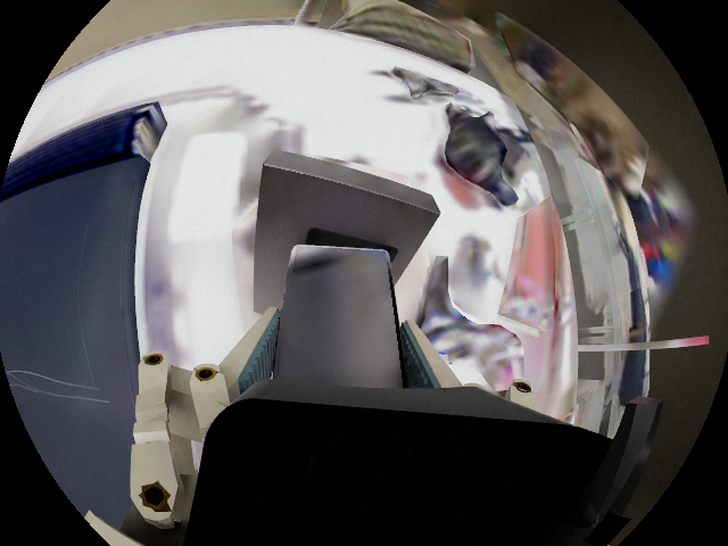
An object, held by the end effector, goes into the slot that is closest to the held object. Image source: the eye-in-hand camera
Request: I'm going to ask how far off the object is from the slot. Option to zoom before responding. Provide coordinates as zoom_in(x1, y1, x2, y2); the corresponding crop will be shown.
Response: zoom_in(200, 190, 450, 440)
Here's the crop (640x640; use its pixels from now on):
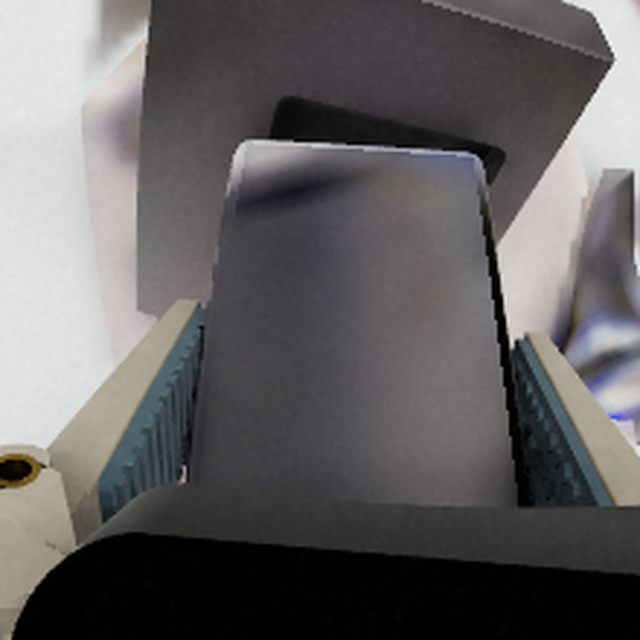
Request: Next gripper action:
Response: Swing the object's rear end 3° toward the viewer, pivoting on its leading end. Turn it 12° clockwise, as seen from its rear end. Shift the object 5.9 mm to the right. Then guide it straight in.
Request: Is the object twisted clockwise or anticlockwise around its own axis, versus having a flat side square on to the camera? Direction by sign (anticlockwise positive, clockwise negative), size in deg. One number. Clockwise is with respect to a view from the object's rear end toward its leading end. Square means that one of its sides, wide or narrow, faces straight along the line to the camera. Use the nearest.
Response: -3
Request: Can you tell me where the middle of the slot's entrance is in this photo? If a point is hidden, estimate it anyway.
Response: (383, 161)
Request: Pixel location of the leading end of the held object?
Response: (357, 178)
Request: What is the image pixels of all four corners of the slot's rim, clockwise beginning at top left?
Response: (279, 92), (511, 150), (470, 220), (259, 173)
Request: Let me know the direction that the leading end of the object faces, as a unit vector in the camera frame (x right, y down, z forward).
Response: [-0.05, -0.76, 0.64]
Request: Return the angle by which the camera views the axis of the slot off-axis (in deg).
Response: 42°
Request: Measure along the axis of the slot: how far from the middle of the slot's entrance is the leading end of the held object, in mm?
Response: 6.6 mm
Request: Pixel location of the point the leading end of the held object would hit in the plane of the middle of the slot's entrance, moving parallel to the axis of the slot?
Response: (358, 159)
